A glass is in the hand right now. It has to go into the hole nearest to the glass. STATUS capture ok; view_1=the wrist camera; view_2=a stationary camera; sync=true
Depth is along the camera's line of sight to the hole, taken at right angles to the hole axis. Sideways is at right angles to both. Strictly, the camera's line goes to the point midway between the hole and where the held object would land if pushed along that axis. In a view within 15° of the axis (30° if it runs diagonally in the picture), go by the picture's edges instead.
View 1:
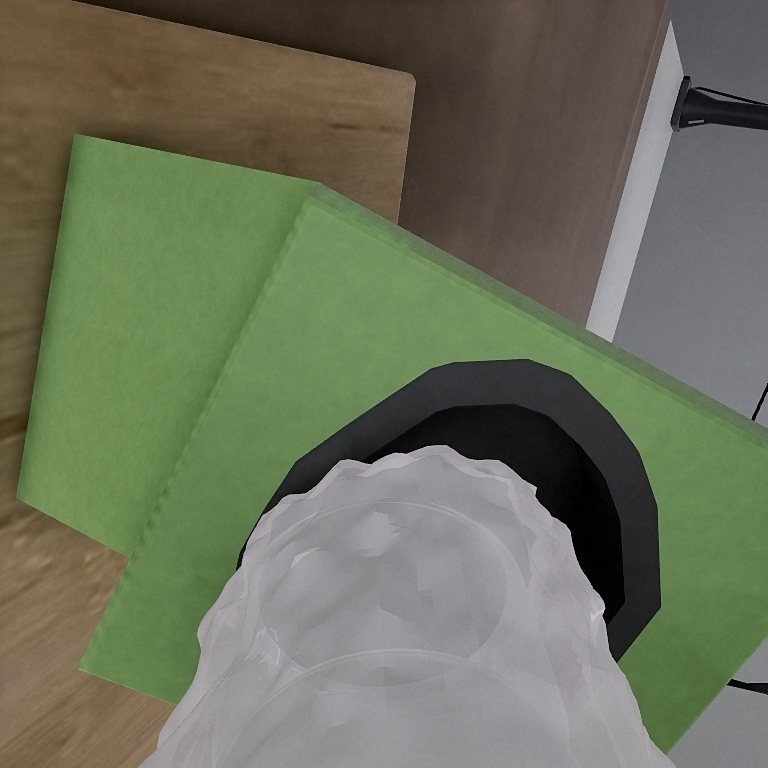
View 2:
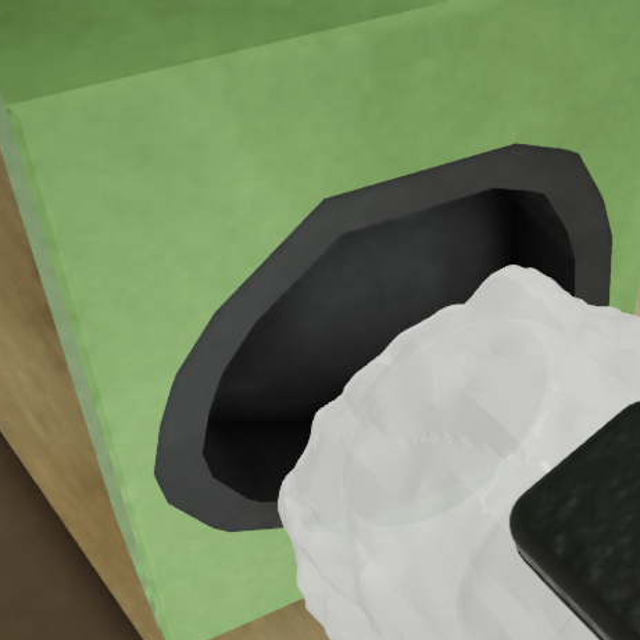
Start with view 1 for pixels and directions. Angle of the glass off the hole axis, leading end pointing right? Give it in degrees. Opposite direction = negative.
1
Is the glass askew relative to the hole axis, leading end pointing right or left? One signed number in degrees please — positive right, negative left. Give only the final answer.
1
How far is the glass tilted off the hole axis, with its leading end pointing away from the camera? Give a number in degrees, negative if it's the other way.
-7
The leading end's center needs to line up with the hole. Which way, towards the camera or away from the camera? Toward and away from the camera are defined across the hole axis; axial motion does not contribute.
away
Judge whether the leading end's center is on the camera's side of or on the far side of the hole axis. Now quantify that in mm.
3.4 mm to the camera's side
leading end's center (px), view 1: (399, 591)
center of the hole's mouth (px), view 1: (458, 581)
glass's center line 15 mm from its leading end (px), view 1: (406, 671)
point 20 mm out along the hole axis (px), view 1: (480, 671)
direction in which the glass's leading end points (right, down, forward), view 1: [-0.04, -0.44, 0.90]
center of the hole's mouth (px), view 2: (404, 364)
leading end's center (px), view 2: (437, 422)
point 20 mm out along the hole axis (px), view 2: (474, 458)
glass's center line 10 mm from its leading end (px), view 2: (477, 462)
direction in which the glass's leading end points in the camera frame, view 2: [-0.56, -0.52, 0.65]
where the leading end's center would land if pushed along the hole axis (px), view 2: (422, 402)
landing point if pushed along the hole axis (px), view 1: (397, 574)
